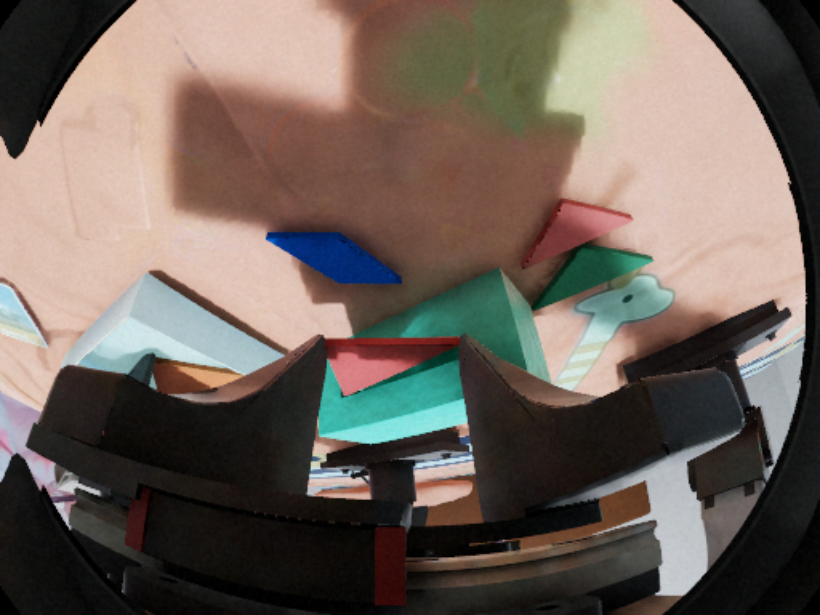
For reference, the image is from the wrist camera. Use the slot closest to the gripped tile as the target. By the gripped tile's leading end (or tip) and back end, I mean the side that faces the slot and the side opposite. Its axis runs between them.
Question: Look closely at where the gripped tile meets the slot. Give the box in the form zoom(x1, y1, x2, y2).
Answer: zoom(280, 220, 550, 490)
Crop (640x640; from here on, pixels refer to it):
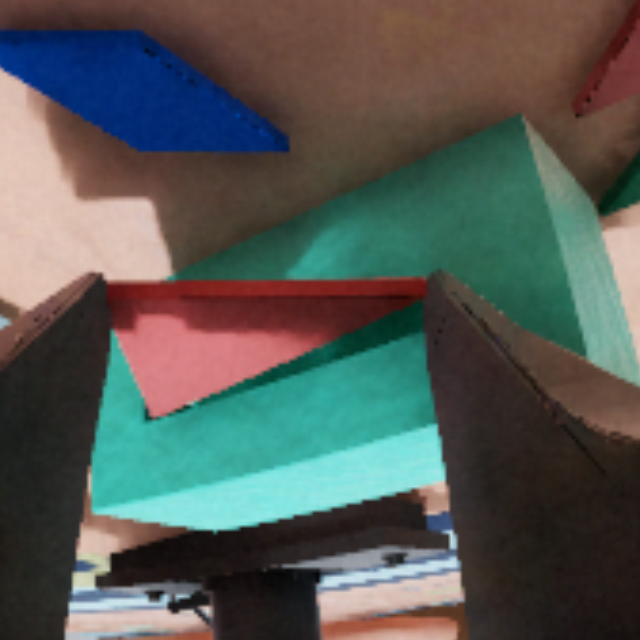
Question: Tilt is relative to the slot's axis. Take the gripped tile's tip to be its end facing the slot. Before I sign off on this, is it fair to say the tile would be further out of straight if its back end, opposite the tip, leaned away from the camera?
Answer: Yes
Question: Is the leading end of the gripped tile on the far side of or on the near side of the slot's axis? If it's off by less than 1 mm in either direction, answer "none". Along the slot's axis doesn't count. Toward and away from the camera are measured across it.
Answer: near side
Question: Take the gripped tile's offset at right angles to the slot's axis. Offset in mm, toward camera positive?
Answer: 3 mm
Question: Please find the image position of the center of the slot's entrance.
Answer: (280, 361)
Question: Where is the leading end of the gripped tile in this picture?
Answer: (271, 360)
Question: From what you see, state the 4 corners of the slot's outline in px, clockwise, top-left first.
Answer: (142, 392), (454, 278), (461, 317), (143, 423)
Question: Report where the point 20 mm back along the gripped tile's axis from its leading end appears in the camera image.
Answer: (197, 330)
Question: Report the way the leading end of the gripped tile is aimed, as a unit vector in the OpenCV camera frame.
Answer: [0.70, 0.41, 0.58]
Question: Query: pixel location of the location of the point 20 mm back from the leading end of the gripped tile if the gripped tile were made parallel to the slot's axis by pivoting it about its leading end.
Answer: (207, 336)
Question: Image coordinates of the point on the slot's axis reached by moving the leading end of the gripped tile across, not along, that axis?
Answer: (261, 354)
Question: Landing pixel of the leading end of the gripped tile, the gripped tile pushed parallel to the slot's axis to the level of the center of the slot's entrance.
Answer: (290, 367)
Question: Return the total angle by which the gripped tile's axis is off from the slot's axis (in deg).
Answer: 10
